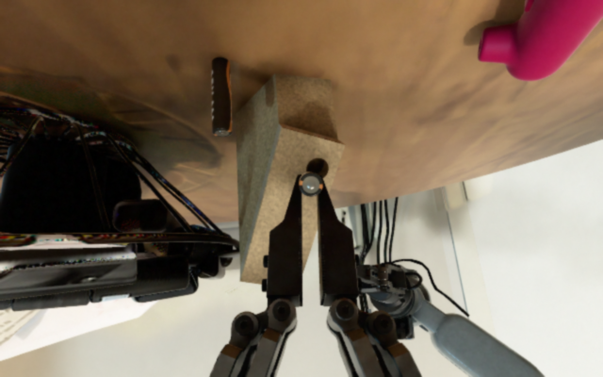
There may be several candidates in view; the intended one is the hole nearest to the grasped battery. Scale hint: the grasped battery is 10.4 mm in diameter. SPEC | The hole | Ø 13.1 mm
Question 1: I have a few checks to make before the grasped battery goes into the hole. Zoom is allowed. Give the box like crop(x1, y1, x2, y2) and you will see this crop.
crop(260, 130, 360, 230)
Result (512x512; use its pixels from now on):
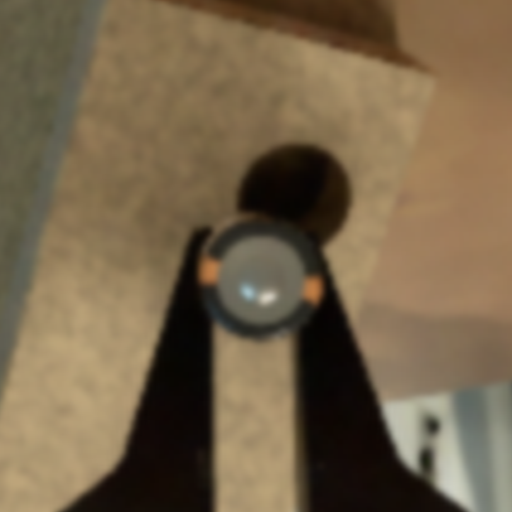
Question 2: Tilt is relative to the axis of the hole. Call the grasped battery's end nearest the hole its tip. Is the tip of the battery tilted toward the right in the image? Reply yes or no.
yes
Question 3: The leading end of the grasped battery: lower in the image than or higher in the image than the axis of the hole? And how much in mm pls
Lower, 5.8 mm
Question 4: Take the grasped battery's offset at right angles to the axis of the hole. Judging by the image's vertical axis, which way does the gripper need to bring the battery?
Up
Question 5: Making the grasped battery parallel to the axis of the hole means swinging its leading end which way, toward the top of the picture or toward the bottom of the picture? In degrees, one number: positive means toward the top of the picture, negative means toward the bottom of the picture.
+15
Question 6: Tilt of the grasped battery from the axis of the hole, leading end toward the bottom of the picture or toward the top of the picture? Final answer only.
Down
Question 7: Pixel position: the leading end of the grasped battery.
[244, 260]
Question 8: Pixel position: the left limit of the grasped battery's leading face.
[197, 262]
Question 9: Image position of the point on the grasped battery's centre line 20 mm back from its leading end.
[251, 268]
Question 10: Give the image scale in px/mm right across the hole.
8.8
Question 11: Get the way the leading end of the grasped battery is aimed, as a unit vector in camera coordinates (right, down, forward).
[-0.01, -0.06, 1.00]
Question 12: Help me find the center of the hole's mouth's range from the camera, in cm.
17.8 cm
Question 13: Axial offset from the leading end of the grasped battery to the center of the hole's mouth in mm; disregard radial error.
2.9 mm
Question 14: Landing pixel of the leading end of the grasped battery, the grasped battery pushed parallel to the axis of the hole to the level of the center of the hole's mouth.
[239, 252]
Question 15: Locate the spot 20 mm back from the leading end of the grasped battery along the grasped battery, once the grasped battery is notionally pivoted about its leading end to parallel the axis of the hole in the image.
[282, 319]
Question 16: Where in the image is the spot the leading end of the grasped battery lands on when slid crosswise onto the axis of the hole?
[300, 207]
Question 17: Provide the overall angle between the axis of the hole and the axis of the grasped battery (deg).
17°
